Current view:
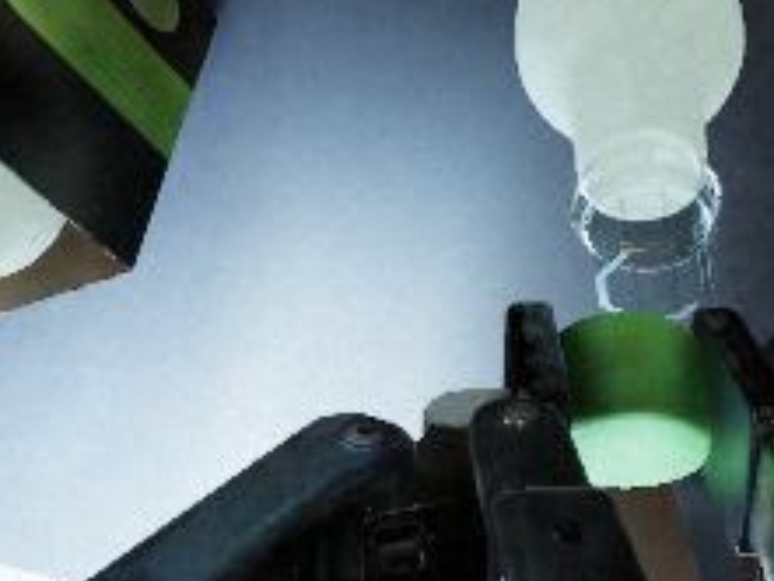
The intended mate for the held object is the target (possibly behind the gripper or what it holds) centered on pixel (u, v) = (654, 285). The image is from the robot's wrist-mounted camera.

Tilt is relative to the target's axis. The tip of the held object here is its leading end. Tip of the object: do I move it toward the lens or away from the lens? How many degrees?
Away from the lens, 6.3°

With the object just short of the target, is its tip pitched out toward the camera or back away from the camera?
Out toward the camera

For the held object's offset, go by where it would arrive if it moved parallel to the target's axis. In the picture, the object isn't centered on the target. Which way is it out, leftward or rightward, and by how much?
Leftward, 6.2 mm
